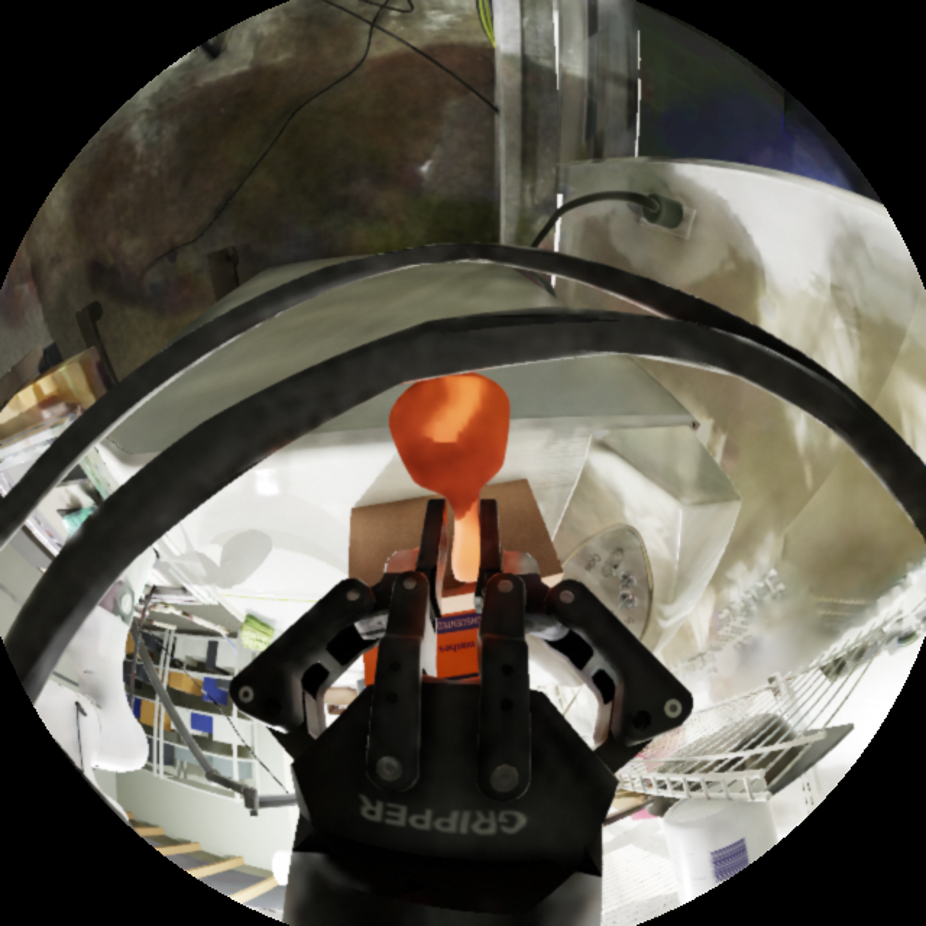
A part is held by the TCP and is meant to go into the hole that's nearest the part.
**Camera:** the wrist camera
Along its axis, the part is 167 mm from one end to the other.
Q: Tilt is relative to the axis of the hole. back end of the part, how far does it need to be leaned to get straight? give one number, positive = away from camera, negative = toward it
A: +9°
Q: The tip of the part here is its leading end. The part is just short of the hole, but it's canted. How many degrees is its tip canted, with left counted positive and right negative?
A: -2°
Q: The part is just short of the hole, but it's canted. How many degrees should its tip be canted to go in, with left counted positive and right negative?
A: +2°
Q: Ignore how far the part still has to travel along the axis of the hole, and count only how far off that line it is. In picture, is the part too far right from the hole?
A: Yes
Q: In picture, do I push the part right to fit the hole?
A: No
